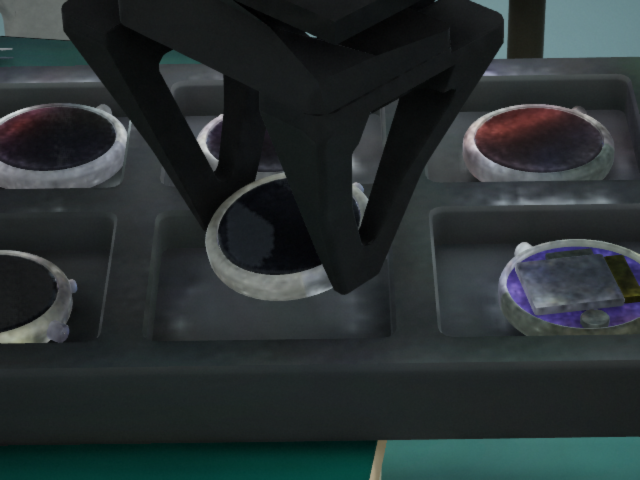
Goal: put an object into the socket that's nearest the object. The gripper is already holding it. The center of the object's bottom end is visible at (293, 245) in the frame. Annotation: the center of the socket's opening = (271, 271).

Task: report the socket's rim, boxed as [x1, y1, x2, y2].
[142, 207, 395, 340]
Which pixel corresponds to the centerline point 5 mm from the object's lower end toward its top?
(290, 232)
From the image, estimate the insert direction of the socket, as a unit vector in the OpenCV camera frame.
[0.02, 0.83, 0.55]
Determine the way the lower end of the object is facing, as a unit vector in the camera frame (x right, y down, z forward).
[0.16, 0.73, 0.67]
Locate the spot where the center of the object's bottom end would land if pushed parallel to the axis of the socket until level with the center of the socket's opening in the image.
(294, 272)
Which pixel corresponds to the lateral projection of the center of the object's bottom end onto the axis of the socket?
(270, 244)
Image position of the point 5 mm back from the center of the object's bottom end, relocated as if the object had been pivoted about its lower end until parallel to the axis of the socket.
(292, 230)
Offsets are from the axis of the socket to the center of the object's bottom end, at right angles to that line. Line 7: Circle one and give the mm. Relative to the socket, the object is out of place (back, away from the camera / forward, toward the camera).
Forward, toward the camera, 1.0 mm
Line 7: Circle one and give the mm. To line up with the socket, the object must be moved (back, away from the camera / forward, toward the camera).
Back, away from the camera, 1.0 mm
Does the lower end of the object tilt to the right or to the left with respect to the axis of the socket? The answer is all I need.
right
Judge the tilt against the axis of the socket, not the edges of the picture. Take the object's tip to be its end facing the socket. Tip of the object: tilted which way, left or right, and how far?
9° to the right
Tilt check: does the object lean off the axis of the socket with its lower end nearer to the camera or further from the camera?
further
